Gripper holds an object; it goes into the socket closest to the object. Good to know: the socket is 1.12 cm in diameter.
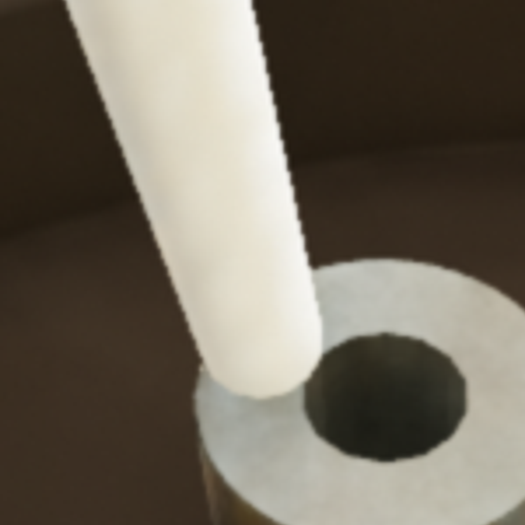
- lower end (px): [261, 342]
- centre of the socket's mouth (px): [385, 395]
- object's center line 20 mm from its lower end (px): [210, 169]
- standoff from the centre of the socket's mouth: 3 mm
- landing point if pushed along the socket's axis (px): [265, 375]
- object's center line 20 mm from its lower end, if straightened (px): [232, 91]
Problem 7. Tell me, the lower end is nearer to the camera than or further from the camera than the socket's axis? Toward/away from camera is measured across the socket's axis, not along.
further
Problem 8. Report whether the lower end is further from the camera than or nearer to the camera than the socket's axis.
further
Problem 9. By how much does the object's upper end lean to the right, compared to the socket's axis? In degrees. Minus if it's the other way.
-4
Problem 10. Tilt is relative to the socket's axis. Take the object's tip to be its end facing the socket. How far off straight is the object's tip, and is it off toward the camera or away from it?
15°, away from the camera
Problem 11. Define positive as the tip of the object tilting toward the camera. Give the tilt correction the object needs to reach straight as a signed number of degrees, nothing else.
15
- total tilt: 15°
